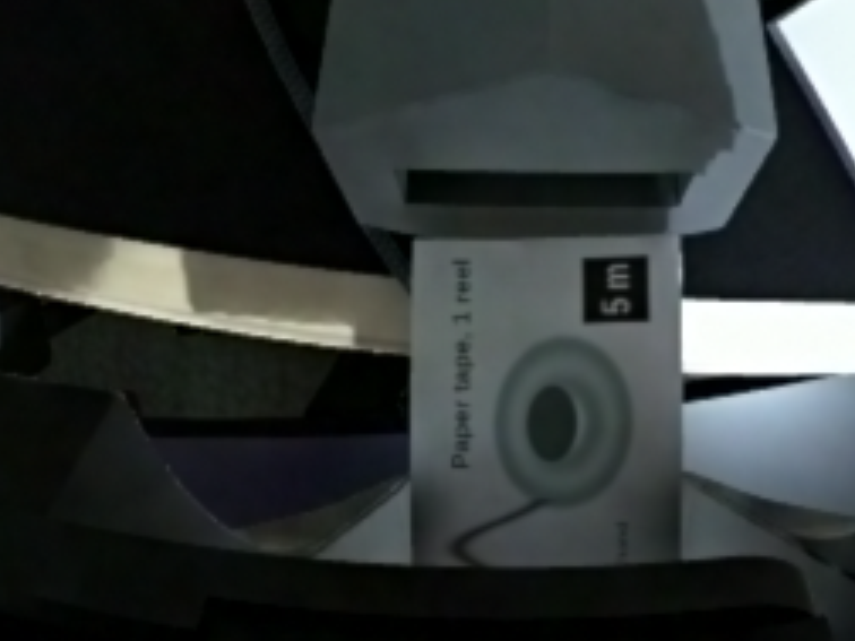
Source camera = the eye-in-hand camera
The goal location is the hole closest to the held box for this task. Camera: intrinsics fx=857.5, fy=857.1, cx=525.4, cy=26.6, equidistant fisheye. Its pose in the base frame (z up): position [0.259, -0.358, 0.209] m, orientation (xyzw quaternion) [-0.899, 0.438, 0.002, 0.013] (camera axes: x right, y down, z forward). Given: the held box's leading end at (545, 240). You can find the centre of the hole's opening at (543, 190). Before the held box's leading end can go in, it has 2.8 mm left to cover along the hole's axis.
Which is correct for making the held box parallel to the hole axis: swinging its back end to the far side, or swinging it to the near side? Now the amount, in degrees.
near side, 13°
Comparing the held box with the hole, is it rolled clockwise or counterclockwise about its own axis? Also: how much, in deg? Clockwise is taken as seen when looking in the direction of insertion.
counterclockwise, 2°
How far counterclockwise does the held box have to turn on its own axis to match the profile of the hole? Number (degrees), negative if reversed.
-2
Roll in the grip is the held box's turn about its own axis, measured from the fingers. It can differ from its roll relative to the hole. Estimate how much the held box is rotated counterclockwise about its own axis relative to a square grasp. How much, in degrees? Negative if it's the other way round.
2
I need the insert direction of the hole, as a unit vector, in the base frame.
[0.68, 0.52, -0.52]
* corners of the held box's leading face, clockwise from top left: (411, 235), (679, 232), (668, 241), (423, 244)
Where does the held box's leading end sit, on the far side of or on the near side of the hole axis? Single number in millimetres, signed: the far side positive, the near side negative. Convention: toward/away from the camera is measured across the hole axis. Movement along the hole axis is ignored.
19
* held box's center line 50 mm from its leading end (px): (547, 501)
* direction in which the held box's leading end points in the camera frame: [0.00, -0.94, 0.34]
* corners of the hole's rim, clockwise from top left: (391, 168), (695, 171), (679, 207), (404, 204)
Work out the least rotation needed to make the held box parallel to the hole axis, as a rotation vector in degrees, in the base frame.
[-8, 10, -1]
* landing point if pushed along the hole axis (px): (545, 226)
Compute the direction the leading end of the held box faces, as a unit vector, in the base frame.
[0.74, 0.59, -0.32]
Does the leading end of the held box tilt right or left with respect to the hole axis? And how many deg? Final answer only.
left, 1°
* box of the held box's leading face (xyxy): [411, 232, 679, 244]
